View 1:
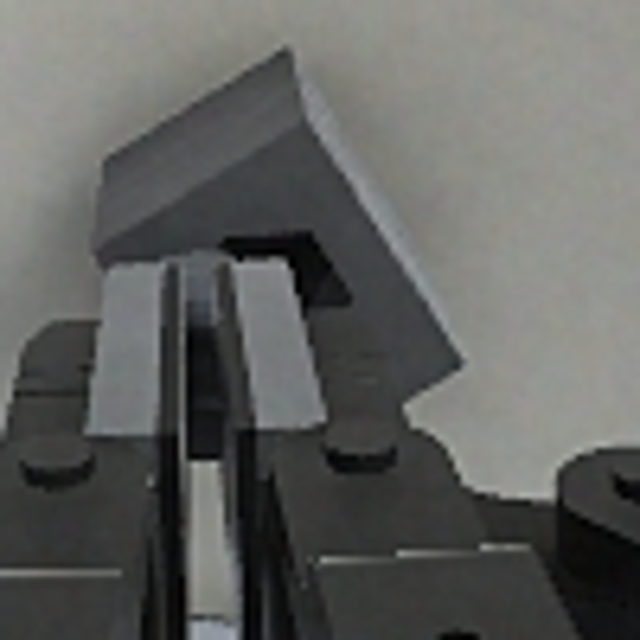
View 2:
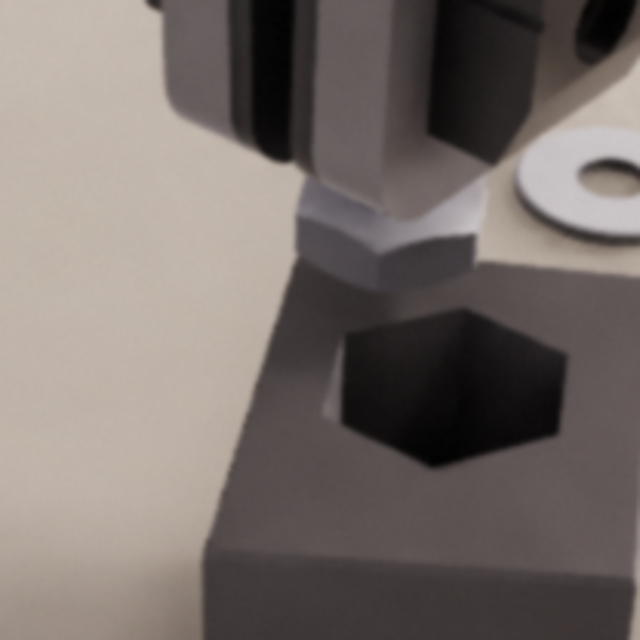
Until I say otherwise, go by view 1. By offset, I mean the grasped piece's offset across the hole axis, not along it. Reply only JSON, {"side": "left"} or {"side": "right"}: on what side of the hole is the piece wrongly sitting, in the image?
{"side": "left"}

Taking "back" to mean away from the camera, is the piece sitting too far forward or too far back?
too far forward

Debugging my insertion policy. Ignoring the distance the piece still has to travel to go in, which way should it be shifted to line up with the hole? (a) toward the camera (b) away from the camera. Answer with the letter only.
b

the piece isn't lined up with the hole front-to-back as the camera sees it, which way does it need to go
back, away from the camera
